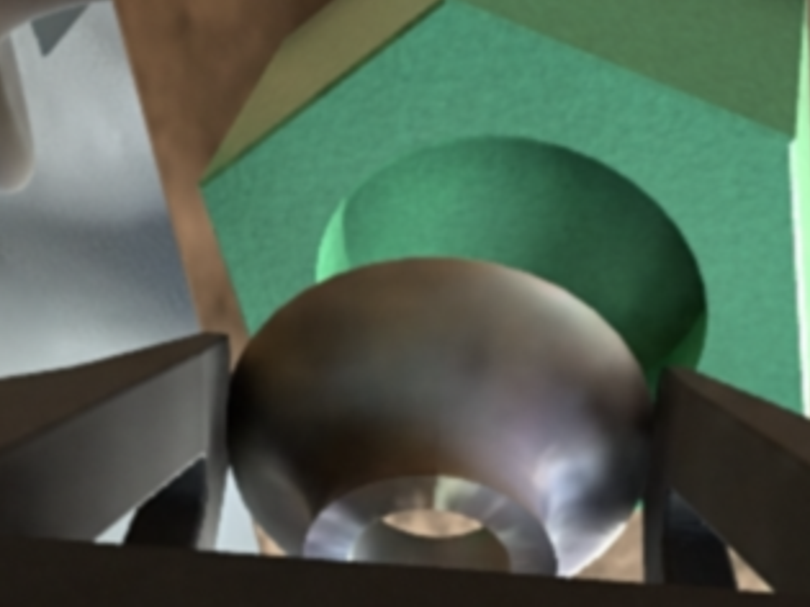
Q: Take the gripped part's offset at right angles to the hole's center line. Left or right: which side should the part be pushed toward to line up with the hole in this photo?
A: right
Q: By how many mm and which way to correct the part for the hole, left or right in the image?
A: 3.6 mm right
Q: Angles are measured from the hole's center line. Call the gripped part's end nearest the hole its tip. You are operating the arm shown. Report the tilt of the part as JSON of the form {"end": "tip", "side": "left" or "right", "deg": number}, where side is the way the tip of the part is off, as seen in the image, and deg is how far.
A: {"end": "tip", "side": "left", "deg": 9}
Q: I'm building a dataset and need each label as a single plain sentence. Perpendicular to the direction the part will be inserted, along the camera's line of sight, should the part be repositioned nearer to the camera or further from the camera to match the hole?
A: It should be repositioned further from the camera.
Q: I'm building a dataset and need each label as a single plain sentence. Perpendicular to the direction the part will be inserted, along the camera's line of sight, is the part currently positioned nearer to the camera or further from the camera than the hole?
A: It is positioned nearer to the camera.
